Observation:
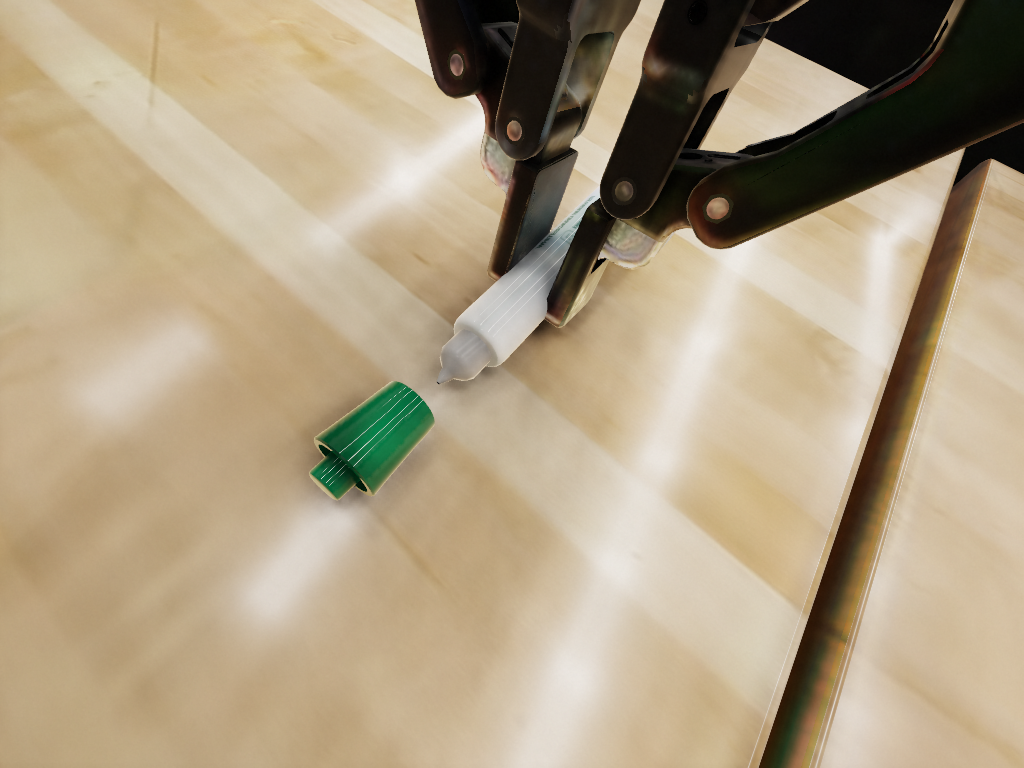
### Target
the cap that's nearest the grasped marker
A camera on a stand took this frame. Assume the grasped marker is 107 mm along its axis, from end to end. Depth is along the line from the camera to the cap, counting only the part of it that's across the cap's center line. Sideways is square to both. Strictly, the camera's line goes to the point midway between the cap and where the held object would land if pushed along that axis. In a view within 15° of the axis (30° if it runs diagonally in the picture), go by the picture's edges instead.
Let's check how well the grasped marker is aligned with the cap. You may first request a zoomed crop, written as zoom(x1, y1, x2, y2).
zoom(340, 260, 560, 480)
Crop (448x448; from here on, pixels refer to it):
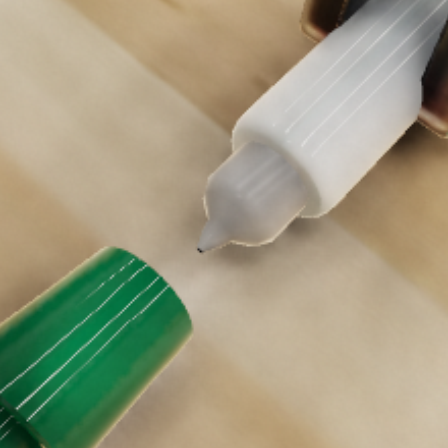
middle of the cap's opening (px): (147, 293)
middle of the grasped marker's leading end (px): (199, 250)
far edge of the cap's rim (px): (134, 306)
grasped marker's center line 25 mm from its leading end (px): (320, 129)
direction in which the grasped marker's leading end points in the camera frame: [-0.61, 0.68, -0.41]
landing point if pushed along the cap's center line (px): (146, 299)
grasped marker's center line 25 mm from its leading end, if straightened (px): (317, 141)

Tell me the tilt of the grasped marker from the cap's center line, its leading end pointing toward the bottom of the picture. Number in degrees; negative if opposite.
2

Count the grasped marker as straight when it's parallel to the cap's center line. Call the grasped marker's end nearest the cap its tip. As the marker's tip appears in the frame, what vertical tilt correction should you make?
Tip tilted up

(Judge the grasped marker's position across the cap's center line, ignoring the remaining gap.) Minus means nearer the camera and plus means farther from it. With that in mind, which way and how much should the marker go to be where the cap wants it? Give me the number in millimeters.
-1.7 mm

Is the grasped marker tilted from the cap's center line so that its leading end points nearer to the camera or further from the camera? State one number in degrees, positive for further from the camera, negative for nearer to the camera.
6

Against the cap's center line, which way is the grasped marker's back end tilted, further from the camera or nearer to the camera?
nearer
